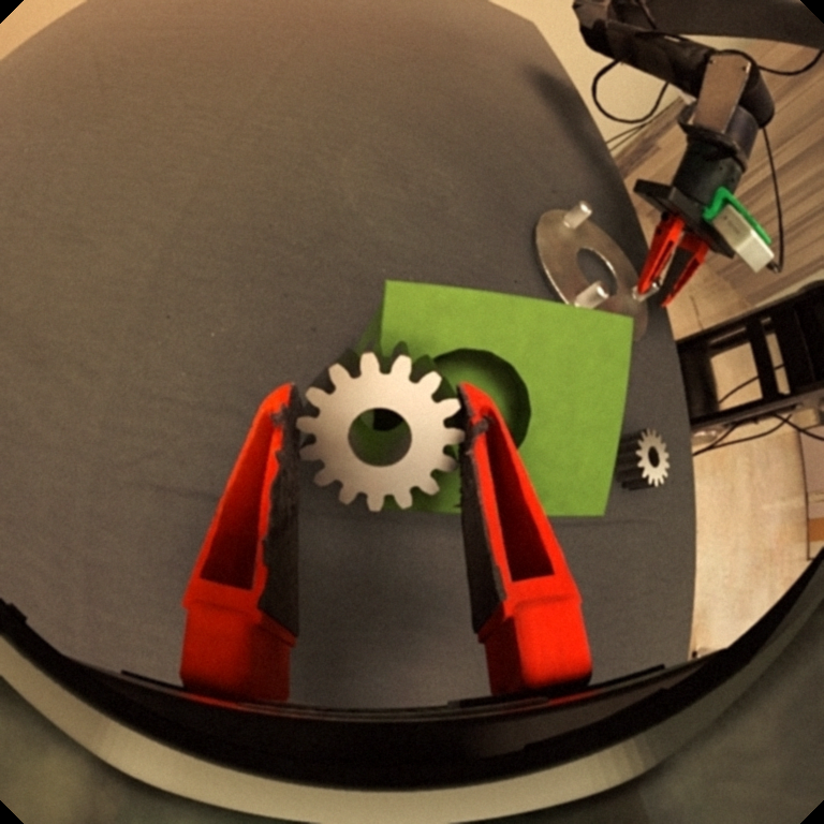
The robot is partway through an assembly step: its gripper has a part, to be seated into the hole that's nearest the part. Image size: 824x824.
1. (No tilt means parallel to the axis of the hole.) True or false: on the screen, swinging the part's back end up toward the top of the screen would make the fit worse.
False
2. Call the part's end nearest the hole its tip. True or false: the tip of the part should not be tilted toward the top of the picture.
True
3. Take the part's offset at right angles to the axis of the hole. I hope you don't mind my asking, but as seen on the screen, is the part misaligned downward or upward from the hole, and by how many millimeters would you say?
Upward, 3.5 mm
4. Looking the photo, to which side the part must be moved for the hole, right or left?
Right
